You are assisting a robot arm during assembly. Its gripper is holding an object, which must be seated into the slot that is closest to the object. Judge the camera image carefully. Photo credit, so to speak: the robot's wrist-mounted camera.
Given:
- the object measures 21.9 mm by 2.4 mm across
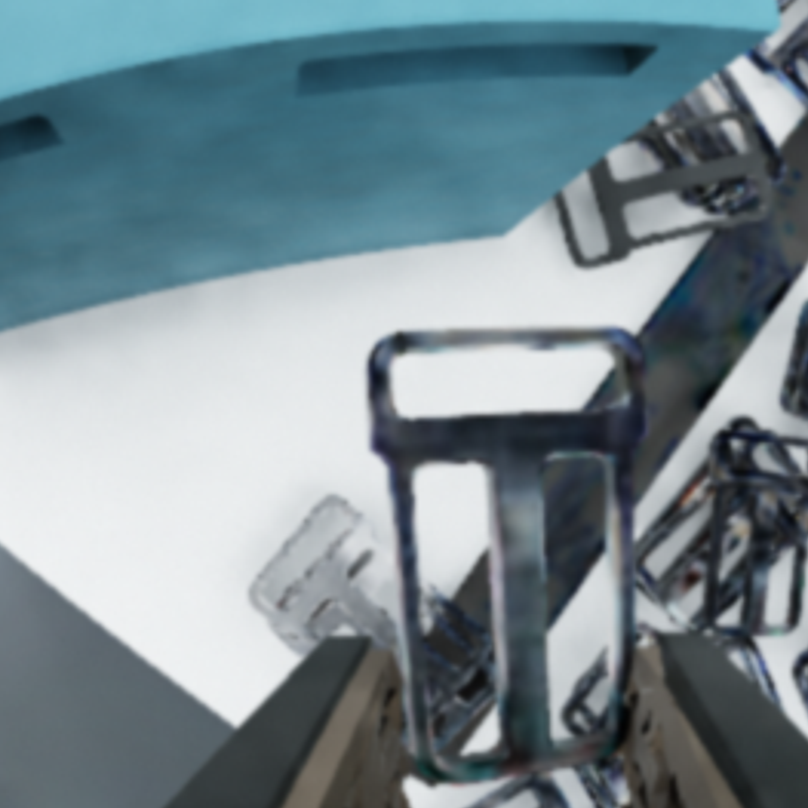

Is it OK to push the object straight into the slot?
Not yet. Tilt the object's back end 6° right, pivoting on its leading end. Turn it 2° counterclockwise, as seen from its back end. Move the object 3.2 mm toward the camera. Then push it straight in.
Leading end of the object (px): x=507, y=327
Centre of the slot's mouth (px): x=478, y=63
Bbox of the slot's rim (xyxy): [295, 45, 662, 97]
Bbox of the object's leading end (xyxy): [365, 325, 642, 335]
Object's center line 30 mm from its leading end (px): x=526, y=704
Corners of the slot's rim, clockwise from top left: x=298, y=62, x=662, y=45, x=628, y=76, x=295, y=97
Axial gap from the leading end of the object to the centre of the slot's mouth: 20.5 mm
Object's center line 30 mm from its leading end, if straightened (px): x=562, y=699
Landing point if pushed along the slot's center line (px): x=470, y=79
